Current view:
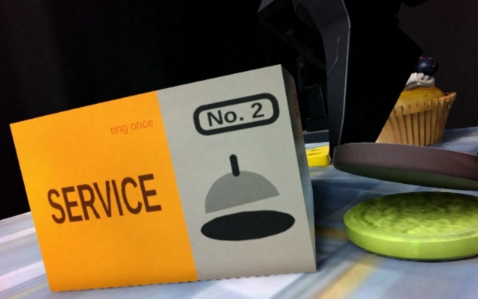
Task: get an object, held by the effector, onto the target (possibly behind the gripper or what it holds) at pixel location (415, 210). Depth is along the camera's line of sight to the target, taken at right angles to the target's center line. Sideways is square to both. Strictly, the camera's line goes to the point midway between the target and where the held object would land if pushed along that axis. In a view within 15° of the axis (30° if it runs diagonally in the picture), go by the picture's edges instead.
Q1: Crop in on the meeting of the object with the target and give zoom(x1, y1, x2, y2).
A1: zoom(258, 60, 478, 280)
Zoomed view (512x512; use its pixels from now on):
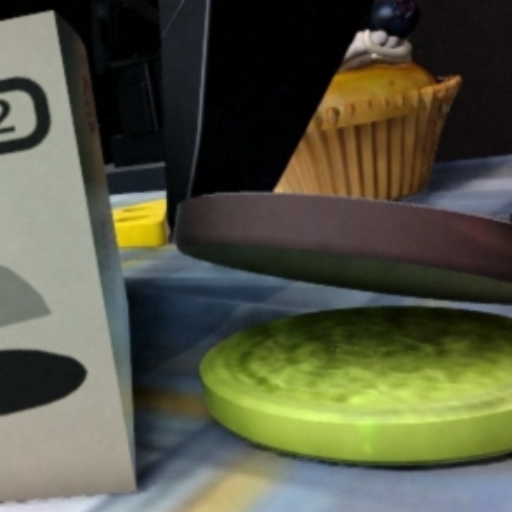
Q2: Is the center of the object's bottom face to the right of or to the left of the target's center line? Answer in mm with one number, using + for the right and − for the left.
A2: -1.2
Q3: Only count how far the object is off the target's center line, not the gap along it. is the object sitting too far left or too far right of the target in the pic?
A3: too far left
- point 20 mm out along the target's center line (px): [346, 204]
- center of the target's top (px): [367, 350]
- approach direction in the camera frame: [0.18, 0.98, 0.08]
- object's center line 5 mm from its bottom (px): [351, 237]
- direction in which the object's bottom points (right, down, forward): [-0.18, 0.98, -0.10]
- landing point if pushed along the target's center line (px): [358, 357]
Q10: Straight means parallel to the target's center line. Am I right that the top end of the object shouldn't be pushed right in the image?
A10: Yes
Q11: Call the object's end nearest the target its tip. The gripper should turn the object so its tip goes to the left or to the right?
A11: So the tip goes to the right.
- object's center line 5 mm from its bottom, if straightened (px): [341, 237]
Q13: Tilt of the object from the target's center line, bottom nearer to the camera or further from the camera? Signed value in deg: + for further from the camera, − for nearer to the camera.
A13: -19
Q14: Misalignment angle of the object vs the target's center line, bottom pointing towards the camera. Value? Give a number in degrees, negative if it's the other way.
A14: 19
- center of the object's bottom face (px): [346, 274]
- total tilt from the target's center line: 24°
